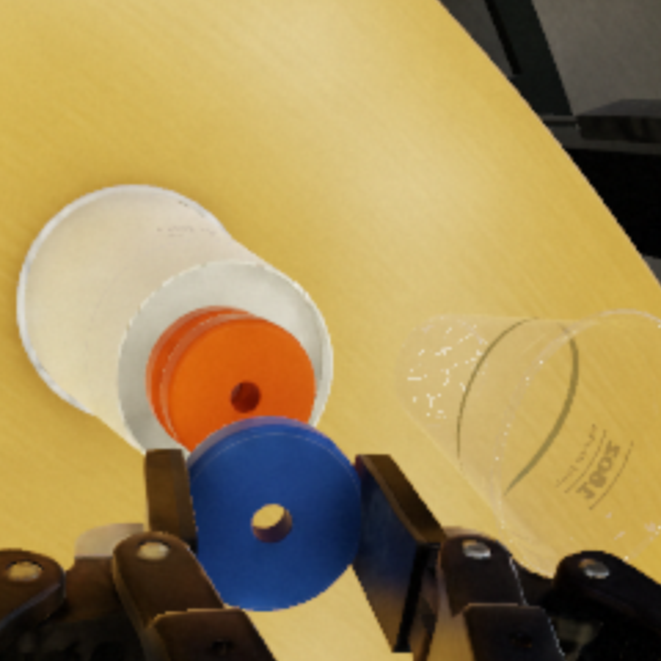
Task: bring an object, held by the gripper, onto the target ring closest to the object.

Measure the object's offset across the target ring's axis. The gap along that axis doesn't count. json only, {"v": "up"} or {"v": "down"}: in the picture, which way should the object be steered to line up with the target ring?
{"v": "up"}
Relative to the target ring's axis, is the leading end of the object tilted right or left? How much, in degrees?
right, 11 degrees
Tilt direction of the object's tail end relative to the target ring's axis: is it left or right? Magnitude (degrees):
left, 11 degrees
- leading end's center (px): (263, 506)
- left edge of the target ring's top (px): (169, 400)
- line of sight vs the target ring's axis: 25 degrees
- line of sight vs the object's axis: 22 degrees
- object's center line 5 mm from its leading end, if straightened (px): (272, 516)
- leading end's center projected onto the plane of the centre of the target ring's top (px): (204, 442)
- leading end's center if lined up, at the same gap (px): (313, 452)
